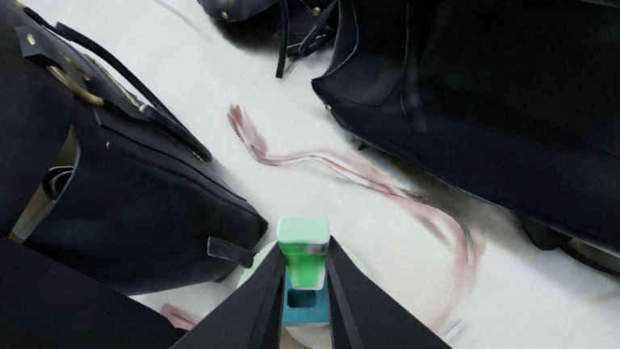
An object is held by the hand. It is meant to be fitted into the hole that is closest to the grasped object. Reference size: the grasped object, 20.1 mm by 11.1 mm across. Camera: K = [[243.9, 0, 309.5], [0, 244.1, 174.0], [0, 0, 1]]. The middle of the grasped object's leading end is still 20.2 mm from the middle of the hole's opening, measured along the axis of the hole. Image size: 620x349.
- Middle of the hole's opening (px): (301, 298)
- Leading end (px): (307, 280)
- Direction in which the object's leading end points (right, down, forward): [0.01, 0.58, 0.82]
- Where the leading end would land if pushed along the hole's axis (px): (301, 287)
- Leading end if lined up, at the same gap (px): (308, 292)

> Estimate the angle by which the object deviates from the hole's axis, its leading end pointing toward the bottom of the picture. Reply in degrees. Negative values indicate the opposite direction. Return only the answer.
-1

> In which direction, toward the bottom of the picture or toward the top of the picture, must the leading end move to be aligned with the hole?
Down

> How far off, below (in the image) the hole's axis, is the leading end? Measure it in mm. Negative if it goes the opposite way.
-7.1

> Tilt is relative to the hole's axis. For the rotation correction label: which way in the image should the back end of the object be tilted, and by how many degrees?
Right, 14°

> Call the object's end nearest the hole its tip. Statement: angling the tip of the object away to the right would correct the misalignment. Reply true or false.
false
